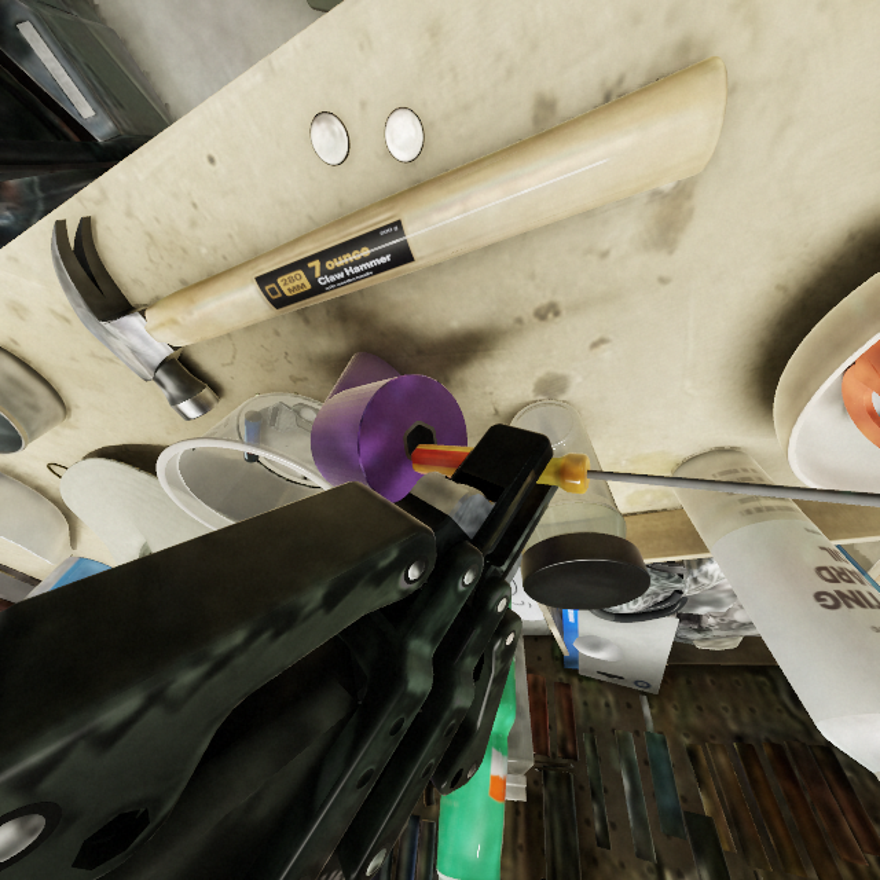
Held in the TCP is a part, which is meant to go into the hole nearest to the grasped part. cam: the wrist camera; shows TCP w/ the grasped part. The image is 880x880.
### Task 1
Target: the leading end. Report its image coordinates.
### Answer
(419, 458)

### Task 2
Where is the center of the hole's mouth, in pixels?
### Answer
(421, 442)

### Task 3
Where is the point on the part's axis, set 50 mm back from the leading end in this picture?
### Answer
(548, 470)

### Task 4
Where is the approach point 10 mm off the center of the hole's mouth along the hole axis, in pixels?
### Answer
(437, 443)

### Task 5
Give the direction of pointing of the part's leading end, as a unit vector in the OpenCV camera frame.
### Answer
[-0.81, -0.04, 0.58]

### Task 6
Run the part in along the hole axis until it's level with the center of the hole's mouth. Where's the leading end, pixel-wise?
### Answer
(416, 458)

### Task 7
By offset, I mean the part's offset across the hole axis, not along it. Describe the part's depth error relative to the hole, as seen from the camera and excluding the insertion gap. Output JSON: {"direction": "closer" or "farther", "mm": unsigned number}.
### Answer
{"direction": "closer", "mm": 1.8}

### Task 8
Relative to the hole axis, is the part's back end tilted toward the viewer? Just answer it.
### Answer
no

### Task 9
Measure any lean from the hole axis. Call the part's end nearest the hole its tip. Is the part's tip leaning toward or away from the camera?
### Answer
It's leaning toward the camera.
